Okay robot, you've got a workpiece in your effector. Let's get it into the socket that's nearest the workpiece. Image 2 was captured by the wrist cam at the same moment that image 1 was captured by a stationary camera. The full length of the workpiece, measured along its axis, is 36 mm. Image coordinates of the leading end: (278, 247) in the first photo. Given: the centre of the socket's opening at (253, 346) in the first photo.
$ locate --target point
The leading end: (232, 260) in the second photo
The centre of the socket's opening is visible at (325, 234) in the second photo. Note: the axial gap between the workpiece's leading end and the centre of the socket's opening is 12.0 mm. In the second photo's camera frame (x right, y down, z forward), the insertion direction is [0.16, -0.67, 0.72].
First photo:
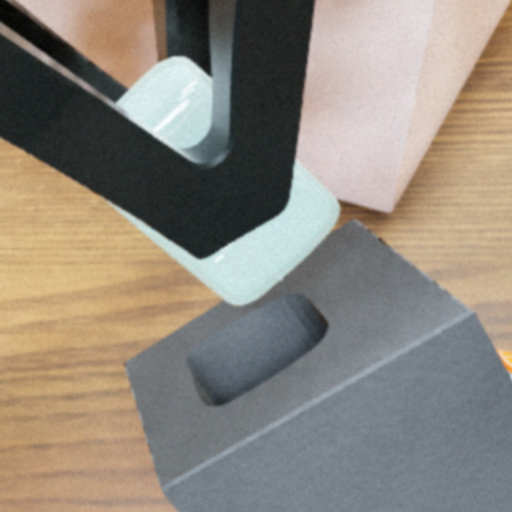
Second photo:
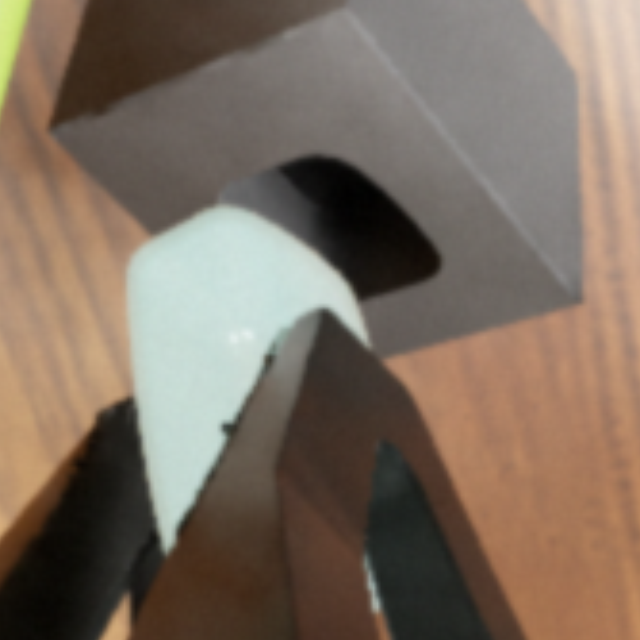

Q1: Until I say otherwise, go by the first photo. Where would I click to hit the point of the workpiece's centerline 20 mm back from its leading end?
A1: (201, 175)
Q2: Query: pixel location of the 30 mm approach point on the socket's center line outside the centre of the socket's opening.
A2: (157, 208)
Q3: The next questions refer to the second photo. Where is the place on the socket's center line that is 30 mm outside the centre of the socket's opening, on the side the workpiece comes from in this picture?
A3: (295, 472)
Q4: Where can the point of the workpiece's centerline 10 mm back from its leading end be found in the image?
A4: (246, 343)
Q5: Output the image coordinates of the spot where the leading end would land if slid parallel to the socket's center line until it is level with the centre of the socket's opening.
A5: (248, 173)
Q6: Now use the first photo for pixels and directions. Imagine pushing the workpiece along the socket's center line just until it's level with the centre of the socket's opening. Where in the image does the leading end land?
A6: (313, 301)
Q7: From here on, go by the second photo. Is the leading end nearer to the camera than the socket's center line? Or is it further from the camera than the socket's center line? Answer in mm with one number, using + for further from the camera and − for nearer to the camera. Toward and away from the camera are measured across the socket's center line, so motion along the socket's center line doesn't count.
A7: -8
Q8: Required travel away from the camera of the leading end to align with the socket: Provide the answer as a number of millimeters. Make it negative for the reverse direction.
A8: +8
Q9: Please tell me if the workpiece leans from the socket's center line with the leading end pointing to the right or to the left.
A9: left
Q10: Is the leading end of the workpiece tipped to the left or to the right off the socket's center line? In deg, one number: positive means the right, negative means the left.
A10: -16.2
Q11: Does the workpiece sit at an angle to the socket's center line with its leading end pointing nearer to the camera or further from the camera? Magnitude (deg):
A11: 1.9° nearer
